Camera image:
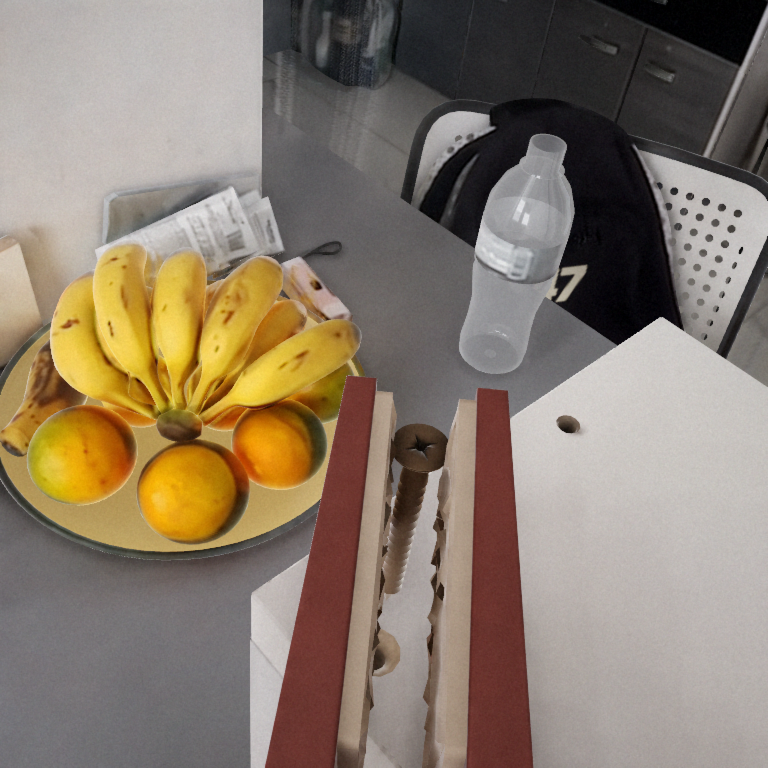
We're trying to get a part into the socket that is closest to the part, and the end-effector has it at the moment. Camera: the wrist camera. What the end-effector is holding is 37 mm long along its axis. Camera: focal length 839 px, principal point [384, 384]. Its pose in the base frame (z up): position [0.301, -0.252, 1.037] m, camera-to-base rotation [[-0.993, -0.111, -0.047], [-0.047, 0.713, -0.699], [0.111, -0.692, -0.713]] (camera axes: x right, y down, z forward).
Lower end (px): [386, 600]
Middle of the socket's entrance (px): [375, 651]
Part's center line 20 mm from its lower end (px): [403, 524]
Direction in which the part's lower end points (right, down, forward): [-0.11, 0.69, 0.72]
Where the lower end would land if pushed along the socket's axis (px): [383, 615]
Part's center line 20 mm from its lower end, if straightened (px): [403, 524]
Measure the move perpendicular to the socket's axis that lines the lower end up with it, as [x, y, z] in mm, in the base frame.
[0.9, 6.1, 0.0]
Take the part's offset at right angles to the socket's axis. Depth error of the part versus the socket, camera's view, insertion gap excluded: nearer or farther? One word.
farther
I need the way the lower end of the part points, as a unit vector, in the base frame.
[0.00, 0.00, -1.00]
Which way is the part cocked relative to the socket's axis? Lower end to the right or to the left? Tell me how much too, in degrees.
0°
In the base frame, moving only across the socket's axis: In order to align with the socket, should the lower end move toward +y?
Yes
